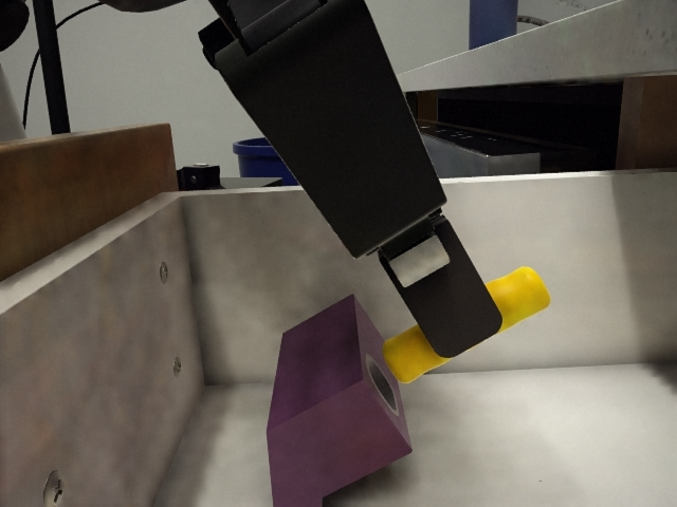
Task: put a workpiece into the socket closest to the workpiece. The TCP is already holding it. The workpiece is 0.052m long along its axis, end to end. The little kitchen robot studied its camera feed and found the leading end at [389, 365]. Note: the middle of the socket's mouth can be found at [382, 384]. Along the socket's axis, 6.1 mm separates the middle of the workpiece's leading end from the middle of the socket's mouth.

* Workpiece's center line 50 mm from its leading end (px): [535, 286]
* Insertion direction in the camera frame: [-0.85, 0.50, 0.16]
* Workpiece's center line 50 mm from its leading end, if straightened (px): [535, 287]
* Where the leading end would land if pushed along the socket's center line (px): [372, 374]
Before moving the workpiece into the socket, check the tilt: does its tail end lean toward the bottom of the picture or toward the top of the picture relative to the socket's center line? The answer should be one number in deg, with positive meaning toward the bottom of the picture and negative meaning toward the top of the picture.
0
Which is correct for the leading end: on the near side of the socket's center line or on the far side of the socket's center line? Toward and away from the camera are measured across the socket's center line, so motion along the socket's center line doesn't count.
Near side
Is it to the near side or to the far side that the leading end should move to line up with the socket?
Far side
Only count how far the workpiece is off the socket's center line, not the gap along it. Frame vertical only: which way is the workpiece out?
Toward the top
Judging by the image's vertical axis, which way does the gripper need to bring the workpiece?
Down
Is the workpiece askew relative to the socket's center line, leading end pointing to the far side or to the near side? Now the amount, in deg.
Near side, 1°
